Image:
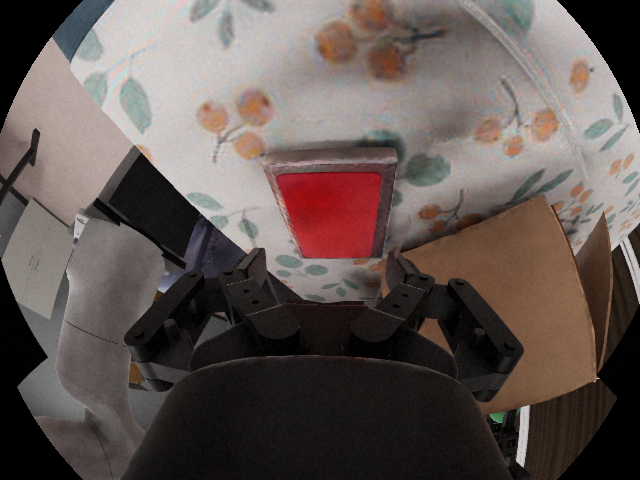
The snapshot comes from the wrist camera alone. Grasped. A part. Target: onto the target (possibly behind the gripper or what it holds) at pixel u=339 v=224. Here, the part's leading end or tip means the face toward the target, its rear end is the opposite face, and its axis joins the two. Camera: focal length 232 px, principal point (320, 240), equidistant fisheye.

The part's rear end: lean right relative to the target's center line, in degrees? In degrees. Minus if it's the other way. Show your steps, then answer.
Leading end at (327, 273)
10 mm back along its center line: (327, 286)
If it were straight, that would be at (326, 287)
The difference has a component of 0.3 px right
At about 1.5 px/mm, that's 0.3 / 1.5 = 0.2 mm
Its rear end leans asin(0.2 / 10) = 1° that way, so its leading end points left
=> 1
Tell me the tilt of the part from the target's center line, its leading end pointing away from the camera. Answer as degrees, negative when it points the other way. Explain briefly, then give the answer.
If it were straight, the part would be seen about 67° from end-on
It's seen about 62° from end-on
Its rear end leans 67 - 62 = 5° towards the camera, so its leading end points away from the camera
=> 5
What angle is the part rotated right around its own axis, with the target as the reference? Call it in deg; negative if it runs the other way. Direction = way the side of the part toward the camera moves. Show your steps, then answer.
Across its leading end, its midline runs from (266, 270) to (387, 274)
Matched to the target, that would run from (268, 273) to (388, 271)
So it's rolled about 6° right
=> 6
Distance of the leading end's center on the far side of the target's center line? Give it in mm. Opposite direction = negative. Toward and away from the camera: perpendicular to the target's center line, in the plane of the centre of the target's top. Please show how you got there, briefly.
Leading end at (327, 273), target at (339, 224)
Gap along the axis ≈ 41.4 mm
Pushed straight on, it lands at (329, 224)
Its miss has a component of 0.4 px towards the camera
Scale that way ≈ 0.74 px/mm
Offset = 0.4 / 0.74 = 0.5 mm
=> -0.5
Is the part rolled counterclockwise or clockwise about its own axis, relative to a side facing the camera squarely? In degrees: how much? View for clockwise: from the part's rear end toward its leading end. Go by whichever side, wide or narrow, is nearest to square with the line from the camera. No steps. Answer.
1° clockwise
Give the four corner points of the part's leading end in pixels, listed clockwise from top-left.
(242, 206), (417, 211), (370, 306), (280, 303)
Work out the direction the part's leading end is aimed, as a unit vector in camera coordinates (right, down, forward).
[0.04, -0.80, 0.60]
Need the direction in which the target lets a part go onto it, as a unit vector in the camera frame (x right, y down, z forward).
[0.05, -0.85, 0.52]
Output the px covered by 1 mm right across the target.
1.3
